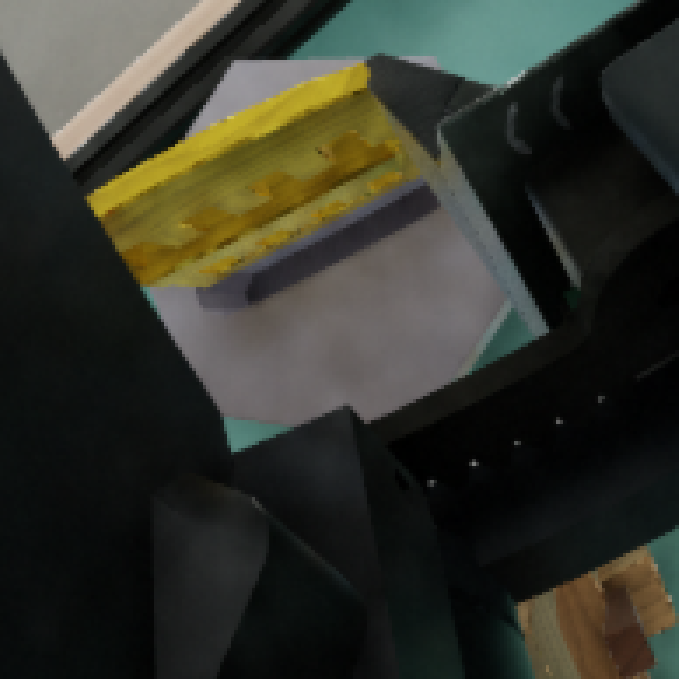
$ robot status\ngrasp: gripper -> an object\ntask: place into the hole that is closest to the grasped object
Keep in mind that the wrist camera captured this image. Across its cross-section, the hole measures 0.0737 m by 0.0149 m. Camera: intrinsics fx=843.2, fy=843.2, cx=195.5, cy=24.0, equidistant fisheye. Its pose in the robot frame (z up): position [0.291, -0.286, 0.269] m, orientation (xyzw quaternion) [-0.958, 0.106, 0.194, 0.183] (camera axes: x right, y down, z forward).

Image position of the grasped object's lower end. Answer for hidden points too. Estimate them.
(314, 222)
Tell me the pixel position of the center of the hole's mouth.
(317, 240)
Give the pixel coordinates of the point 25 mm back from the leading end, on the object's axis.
(287, 212)
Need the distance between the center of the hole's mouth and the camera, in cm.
22.2 cm
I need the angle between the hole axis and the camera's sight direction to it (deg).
17
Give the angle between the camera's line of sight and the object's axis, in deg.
16
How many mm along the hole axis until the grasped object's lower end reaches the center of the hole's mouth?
Can't tell exactly at this size: roughly 0 to 11 mm. A closer look would help.
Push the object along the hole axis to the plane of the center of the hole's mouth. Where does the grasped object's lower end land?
(317, 223)
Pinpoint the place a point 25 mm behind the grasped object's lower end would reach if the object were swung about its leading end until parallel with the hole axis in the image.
(284, 212)
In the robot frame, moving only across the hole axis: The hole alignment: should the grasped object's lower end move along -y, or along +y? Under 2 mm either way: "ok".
-y
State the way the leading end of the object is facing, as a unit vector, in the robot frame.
[-0.02, 0.00, -1.00]
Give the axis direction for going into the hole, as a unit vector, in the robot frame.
[0.00, 0.00, -1.00]
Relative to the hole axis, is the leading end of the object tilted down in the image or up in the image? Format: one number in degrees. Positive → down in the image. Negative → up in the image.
0
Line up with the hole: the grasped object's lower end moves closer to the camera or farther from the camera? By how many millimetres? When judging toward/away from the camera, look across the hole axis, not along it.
1.3 mm closer
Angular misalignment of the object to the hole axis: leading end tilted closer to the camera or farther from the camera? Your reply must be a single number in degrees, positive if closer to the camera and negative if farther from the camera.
-1
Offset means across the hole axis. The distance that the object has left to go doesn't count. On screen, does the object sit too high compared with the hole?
Yes
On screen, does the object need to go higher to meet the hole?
No
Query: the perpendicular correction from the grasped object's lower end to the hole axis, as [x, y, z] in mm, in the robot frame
[-0.8, -4.5, 0.0]
